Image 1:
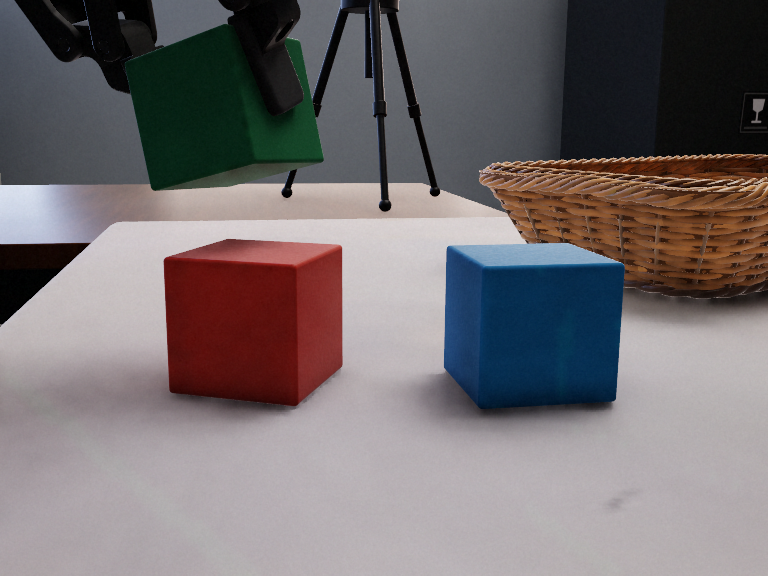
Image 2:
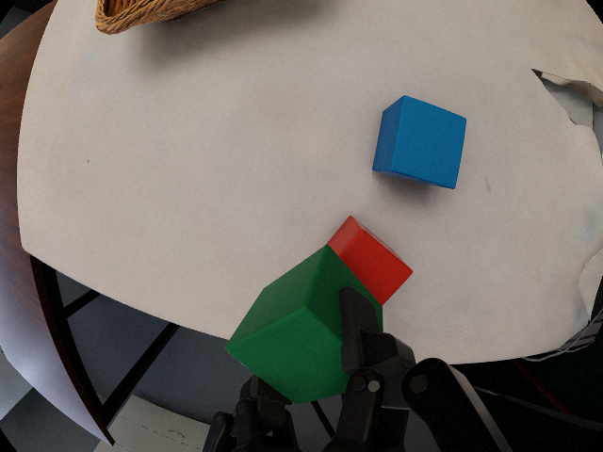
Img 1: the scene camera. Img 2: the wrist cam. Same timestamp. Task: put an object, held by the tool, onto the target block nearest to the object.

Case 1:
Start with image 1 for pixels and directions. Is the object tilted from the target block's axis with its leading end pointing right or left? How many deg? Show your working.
Leading end at [240, 176]
30 mm back along its center line: [224, 100]
If it were straight, that would be at [238, 97]
The difference has a component of 14.2 px left
At about 2.62 px/mm, that's 14.2 / 2.62 = 5.4 mm
Its back end leans asin(5.4 / 30) = 10° that way, so its leading end points right
=> 10 degrees right

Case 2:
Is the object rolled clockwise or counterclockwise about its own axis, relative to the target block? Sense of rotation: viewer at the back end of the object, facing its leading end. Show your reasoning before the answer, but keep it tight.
Across its leading end, its midline runs from [192, 189] to [292, 162]
Matched to the target block, that would run from [185, 189] to [298, 162]
So it's rolled about 11° clockwise
=> Clockwise

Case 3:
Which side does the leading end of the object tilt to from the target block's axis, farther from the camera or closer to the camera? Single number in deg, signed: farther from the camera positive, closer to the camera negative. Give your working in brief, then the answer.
If it were straight, the object would be seen about 86° from end-on
It's seen about 96° from end-on
Its back end leans 96 - 86 = 10° farther from the camera, so its leading end points closer to the camera
=> -10

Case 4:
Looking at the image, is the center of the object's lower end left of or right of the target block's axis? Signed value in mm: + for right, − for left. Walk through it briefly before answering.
Leading end at [240, 176], target block at [257, 250]
Gap along the axis ≈ 24.7 mm
Pushed straight on, it lands at [242, 239]
Its miss has a component of 15.0 px left
Scale that way ≈ 2.66 px/mm
Offset = 15.0 / 2.66 = 5.6 mm
=> -5.6

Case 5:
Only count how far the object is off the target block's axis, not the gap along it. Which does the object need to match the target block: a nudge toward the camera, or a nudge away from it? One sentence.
It needs a nudge toward the camera.

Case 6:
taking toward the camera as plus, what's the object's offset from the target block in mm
-29.1 mm

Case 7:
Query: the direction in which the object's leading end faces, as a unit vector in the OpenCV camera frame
[0.20, 0.98, 0.05]

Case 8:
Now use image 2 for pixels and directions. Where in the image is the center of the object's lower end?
[321, 298]

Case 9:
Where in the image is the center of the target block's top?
[365, 280]

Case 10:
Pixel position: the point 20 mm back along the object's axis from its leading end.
[314, 322]

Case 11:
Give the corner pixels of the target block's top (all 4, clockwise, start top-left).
[362, 228], [414, 272], [366, 323], [312, 286]

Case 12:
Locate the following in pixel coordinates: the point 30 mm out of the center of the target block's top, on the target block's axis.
[375, 303]

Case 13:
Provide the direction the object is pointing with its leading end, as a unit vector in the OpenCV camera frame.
[0.24, -0.35, 0.90]

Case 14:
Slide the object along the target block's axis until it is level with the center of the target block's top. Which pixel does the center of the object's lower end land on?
[320, 279]
